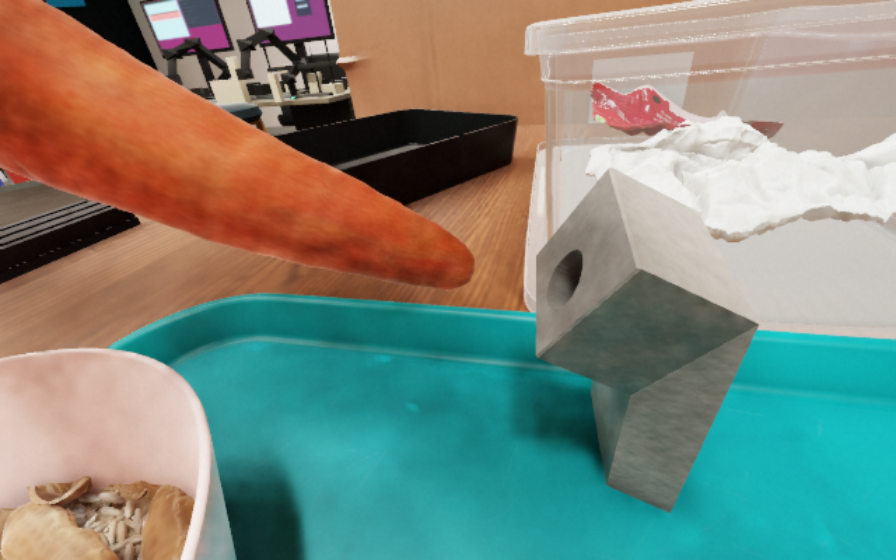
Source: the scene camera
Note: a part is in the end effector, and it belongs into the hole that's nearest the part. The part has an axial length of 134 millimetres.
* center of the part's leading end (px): x=473, y=274
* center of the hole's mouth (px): x=564, y=279
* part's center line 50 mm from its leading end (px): x=213, y=163
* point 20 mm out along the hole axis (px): x=479, y=241
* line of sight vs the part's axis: 73.4°
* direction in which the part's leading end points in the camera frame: [0.90, 0.37, 0.23]
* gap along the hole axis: 18.9 mm
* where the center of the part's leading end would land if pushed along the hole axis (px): x=554, y=309
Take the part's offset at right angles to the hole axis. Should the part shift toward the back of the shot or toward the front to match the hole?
Toward the back
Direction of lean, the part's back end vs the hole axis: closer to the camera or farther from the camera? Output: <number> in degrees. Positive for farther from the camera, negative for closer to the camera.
-4.3
